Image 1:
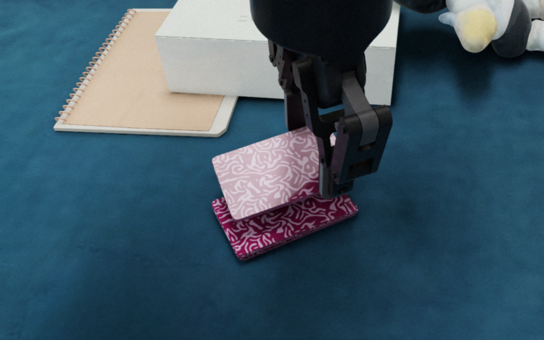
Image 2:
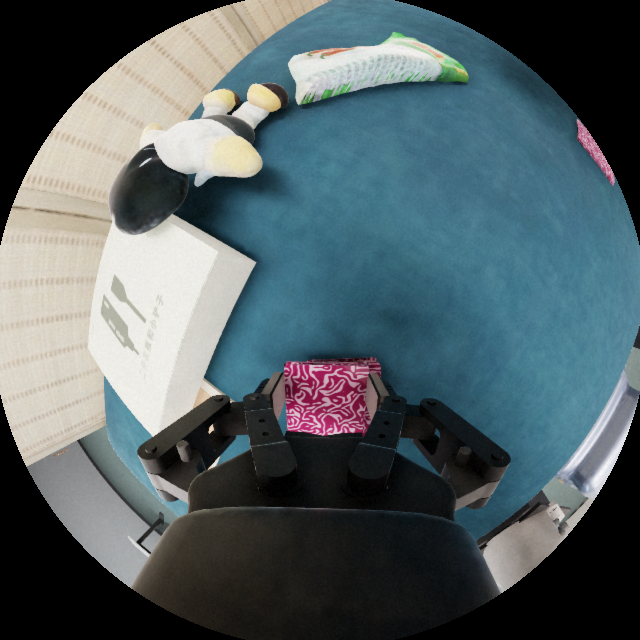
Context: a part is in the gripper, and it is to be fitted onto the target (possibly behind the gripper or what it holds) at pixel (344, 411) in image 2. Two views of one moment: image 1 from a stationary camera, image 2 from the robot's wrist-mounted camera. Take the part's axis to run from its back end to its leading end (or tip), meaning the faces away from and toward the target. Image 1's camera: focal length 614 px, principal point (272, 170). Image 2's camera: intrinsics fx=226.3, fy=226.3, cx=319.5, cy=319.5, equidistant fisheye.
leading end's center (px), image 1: (282, 170)
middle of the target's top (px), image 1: (282, 205)
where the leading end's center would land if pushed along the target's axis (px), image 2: (328, 403)
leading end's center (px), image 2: (324, 414)
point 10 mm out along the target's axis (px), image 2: (343, 418)

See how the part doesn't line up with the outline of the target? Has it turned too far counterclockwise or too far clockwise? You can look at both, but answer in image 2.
clockwise

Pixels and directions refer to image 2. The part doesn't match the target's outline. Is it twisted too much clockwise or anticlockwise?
clockwise

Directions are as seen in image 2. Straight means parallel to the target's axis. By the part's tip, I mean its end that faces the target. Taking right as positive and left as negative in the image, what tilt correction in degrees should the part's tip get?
10.1°

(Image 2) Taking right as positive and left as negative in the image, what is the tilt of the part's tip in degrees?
-10.1°
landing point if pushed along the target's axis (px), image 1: (285, 190)
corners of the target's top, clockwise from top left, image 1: (210, 201), (321, 160), (358, 210), (238, 257)

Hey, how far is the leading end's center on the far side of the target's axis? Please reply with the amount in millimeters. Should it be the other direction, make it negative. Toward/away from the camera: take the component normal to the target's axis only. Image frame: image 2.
-4
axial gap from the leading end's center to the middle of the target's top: 19 mm
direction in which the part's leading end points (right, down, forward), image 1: [0.11, 0.61, 0.79]
